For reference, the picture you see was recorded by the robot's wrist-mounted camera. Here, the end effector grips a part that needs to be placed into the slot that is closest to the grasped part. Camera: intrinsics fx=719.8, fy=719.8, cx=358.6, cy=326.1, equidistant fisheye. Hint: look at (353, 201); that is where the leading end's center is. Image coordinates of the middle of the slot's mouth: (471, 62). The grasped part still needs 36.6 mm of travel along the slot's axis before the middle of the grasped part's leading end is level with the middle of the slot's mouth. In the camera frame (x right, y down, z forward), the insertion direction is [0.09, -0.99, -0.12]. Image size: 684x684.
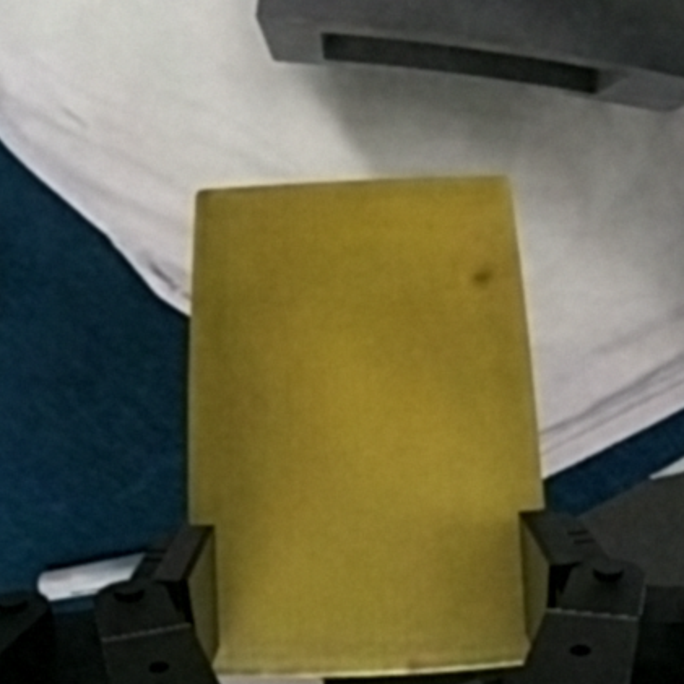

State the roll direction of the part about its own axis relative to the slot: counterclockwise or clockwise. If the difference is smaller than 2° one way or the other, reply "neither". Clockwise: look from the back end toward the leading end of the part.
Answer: counterclockwise
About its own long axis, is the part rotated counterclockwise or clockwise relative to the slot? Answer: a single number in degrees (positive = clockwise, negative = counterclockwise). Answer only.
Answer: -3
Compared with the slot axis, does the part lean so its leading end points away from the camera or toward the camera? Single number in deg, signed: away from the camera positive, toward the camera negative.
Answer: 23
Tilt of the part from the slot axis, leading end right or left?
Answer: left
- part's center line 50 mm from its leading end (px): (362, 415)
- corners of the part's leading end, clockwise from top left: (194, 187), (510, 173), (493, 217), (215, 230)
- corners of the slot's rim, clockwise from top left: (320, 31), (631, 74), (595, 94), (323, 59)
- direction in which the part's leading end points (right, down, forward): [-0.04, -0.96, 0.28]
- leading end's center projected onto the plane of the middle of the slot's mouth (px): (367, 51)
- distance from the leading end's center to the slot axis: 24.9 mm
